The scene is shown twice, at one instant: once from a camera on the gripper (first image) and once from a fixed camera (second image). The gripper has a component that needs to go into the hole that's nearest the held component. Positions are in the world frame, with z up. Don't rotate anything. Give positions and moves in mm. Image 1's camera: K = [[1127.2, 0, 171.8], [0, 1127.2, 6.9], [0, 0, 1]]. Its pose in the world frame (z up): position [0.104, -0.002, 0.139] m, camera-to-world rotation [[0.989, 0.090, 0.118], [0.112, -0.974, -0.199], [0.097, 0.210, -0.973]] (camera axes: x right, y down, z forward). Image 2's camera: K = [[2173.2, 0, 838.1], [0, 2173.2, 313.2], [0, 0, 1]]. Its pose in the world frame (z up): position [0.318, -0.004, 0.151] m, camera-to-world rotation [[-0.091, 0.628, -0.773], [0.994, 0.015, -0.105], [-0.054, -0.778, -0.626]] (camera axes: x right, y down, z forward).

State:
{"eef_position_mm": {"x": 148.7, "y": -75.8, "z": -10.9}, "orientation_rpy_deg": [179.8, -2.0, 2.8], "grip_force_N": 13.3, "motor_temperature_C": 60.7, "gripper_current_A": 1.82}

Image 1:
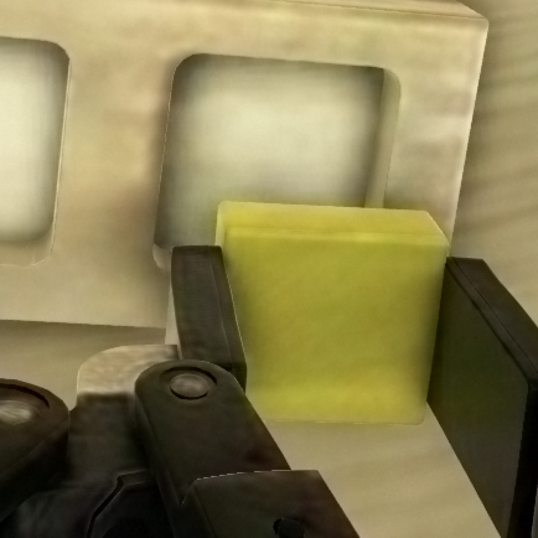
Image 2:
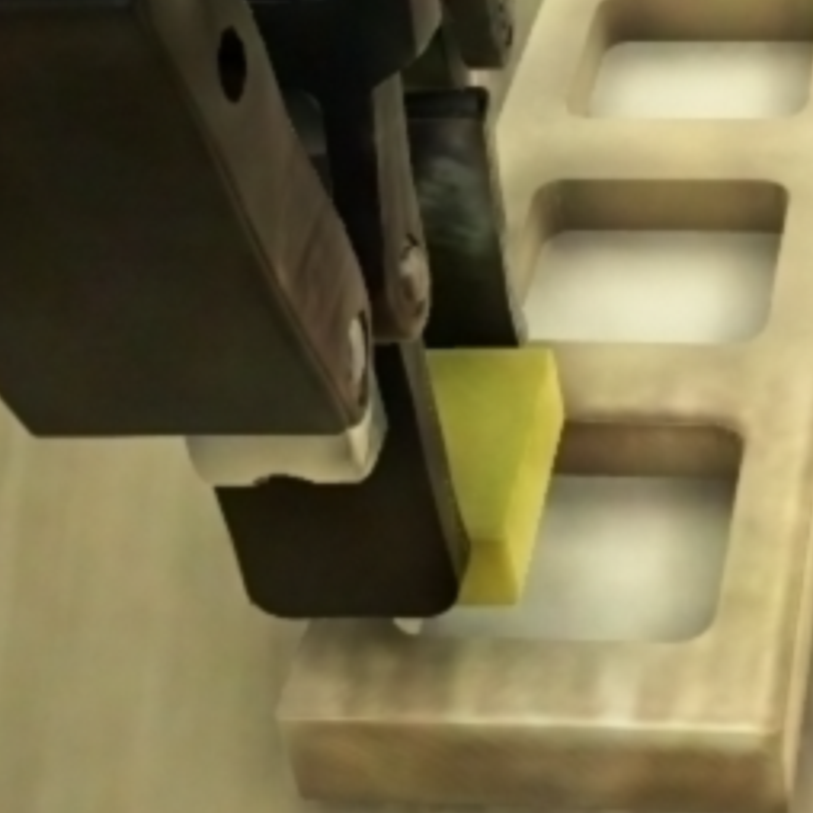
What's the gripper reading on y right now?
-75.8 mm
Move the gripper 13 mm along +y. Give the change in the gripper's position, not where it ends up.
{"x": 0.0, "y": 13.0, "z": 0.0}
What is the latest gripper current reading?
1.82 A
